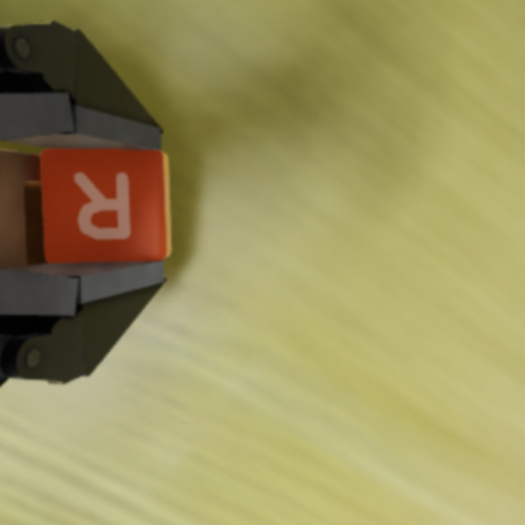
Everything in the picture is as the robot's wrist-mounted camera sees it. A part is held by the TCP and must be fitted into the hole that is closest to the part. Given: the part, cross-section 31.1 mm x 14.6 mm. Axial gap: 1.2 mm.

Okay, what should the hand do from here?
Swing the part's rear end 12° closer to the camera, pivoting on its leading end. Move the part 9.4 mm down in the image and 1.2 mm closer to the camera. Then push it straight in.

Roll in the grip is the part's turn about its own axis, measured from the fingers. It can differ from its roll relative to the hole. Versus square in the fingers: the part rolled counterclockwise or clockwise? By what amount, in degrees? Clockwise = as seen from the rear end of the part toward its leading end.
0°

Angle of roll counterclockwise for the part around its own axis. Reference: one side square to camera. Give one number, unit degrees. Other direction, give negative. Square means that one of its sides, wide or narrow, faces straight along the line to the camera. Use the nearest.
0
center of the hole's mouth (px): (43, 240)
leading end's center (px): (49, 206)
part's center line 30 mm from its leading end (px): (163, 205)
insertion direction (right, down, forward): [-1.00, 0.01, -0.01]
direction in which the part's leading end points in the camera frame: [-0.98, 0.03, -0.22]
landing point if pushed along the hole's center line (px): (44, 206)
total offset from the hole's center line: 9.5 mm
